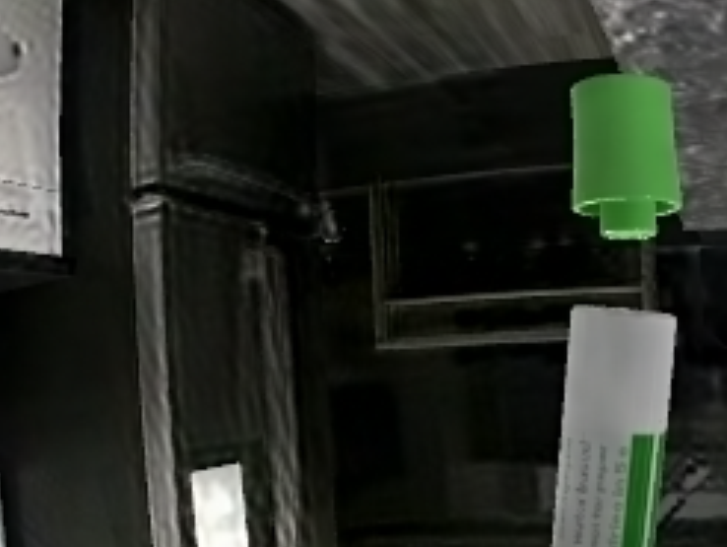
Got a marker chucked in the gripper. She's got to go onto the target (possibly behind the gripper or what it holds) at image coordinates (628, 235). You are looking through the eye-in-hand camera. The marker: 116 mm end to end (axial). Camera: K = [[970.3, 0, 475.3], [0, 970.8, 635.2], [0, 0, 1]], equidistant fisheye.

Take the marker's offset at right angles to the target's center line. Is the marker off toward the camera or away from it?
toward
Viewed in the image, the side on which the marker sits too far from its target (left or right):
Left
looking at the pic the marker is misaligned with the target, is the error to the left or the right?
to the left
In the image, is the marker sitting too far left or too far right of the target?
Left
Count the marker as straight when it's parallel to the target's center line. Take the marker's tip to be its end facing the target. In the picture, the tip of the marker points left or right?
right
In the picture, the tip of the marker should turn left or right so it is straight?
left
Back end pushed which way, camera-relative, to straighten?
Toward the camera.
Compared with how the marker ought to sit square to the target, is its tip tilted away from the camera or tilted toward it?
Toward it
